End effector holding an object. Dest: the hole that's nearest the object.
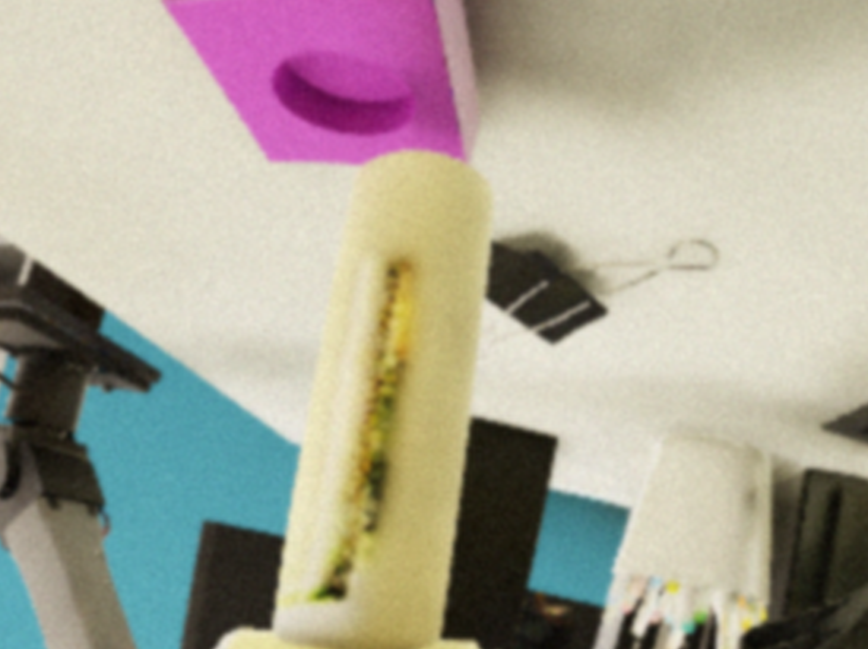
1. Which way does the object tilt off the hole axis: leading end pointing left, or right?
left
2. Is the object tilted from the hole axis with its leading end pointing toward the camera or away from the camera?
away
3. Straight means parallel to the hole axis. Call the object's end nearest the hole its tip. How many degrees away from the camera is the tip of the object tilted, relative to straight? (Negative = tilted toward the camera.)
6°
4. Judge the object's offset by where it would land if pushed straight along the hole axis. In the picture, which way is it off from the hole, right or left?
right
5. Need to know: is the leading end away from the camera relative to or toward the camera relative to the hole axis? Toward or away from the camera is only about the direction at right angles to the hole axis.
toward
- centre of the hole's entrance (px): [343, 95]
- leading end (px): [421, 185]
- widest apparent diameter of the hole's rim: 147 px
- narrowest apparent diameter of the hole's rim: 79 px
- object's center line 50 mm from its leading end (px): [400, 395]
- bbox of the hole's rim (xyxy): [271, 50, 415, 135]
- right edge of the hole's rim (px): [414, 112]
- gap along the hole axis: 24.1 mm
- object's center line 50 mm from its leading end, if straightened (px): [372, 396]
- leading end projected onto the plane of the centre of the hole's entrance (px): [442, 102]
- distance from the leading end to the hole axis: 23.9 mm
